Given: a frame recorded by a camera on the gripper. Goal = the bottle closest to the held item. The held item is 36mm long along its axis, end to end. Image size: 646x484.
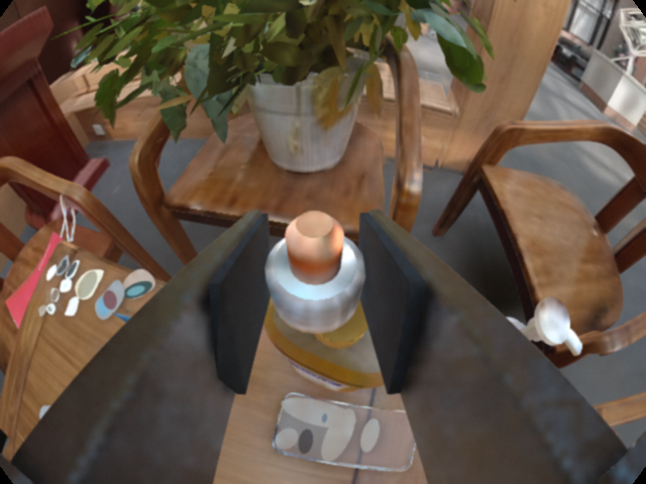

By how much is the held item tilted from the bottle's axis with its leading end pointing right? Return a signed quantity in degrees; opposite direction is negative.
1
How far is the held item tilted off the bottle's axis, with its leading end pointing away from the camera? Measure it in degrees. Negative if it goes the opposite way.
-7
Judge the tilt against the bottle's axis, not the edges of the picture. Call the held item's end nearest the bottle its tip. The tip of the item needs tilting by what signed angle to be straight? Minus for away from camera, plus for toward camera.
-7°
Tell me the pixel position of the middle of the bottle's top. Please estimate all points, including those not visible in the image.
(341, 311)
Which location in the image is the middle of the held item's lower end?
(316, 292)
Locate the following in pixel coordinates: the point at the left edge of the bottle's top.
(310, 308)
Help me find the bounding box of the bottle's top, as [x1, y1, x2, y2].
[310, 283, 371, 341]
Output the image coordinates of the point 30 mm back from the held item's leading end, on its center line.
(314, 239)
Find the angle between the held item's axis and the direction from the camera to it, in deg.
28°
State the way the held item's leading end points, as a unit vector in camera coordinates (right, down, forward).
[-0.01, 0.63, 0.78]
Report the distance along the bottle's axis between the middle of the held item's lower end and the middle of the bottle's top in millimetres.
14.5 mm
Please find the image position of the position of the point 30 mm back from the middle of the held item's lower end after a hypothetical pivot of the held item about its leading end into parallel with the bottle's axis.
(314, 250)
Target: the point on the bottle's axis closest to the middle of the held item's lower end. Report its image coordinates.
(344, 299)
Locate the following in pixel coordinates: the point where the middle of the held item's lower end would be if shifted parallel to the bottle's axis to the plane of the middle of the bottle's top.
(316, 306)
